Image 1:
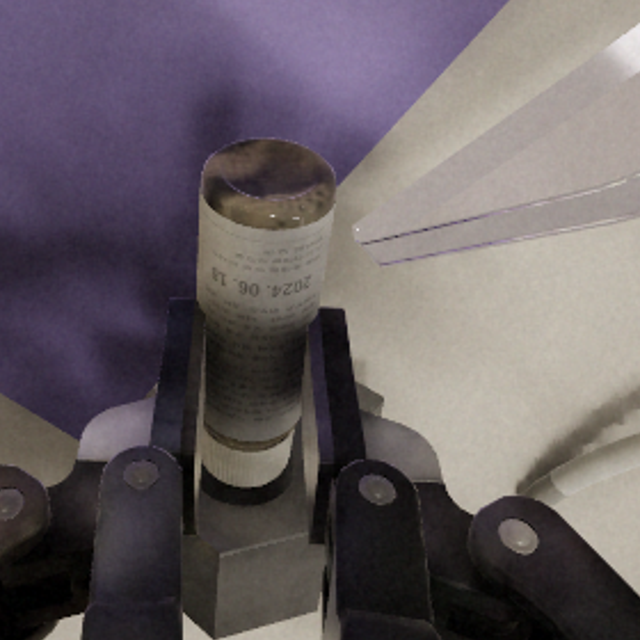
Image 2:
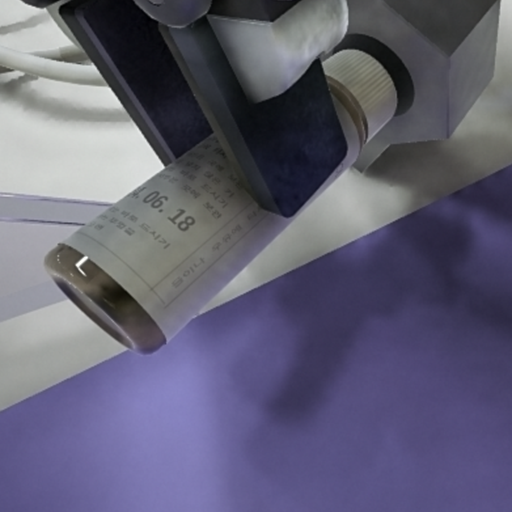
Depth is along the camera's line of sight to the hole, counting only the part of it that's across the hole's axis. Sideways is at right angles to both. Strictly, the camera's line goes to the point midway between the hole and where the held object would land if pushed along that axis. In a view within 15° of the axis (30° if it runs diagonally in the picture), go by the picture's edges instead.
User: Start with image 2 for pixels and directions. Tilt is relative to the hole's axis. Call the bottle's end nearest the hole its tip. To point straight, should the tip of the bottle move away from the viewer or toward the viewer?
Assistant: toward

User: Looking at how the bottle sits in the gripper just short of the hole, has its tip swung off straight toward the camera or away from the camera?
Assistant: Its tip has swung 5° away from the camera.

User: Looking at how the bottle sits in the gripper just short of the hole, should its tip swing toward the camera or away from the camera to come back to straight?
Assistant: Its tip should swing 5° toward the camera.

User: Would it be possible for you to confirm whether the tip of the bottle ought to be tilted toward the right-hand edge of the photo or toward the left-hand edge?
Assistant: It ought to be tilted toward the left-hand edge.

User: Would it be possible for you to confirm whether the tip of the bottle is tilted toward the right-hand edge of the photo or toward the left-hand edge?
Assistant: It is tilted toward the right-hand edge.

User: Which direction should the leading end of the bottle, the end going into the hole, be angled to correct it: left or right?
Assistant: left
